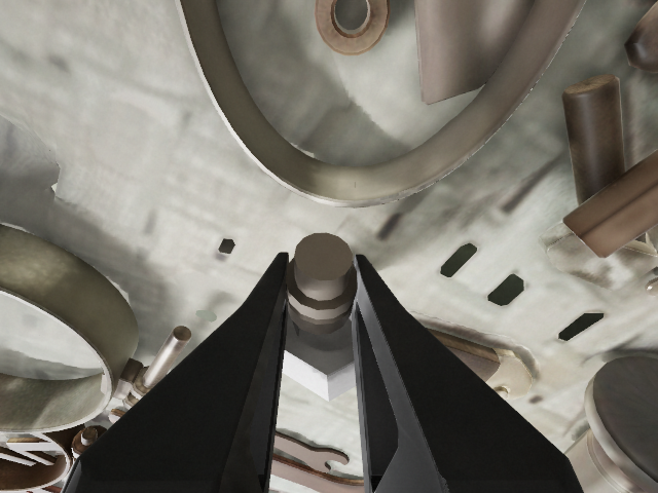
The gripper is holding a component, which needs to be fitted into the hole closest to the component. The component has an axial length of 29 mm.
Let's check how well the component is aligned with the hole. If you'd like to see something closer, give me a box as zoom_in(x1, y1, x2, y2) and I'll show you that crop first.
zoom_in(250, 230, 410, 390)
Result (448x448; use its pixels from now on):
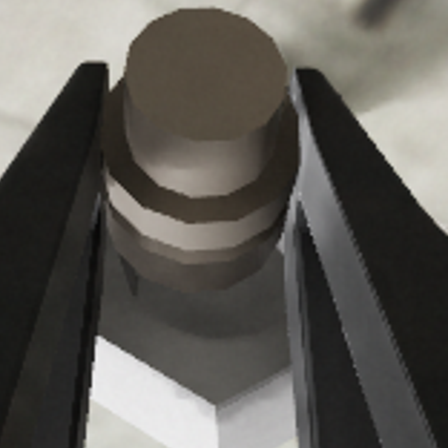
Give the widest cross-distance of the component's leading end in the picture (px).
180 px
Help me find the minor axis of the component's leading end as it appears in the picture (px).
161 px
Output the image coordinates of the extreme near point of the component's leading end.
(198, 293)
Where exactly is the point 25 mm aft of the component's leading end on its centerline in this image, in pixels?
(206, 93)
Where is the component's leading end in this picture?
(194, 206)
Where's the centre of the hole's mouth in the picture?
(220, 243)
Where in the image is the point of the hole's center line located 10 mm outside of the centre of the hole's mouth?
(218, 198)
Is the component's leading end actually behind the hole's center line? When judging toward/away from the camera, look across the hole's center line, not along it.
yes
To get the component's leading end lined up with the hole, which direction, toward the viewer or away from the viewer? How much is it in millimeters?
toward, 2.9 mm
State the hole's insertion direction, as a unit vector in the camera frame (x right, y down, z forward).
[0.02, 0.66, 0.75]
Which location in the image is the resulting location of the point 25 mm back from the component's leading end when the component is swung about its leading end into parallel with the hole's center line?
(183, 73)
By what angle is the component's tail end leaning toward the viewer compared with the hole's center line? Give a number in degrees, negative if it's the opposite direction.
6
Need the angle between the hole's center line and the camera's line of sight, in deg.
30°
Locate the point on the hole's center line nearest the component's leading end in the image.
(219, 226)
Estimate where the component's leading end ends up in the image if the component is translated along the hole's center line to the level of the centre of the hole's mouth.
(196, 224)
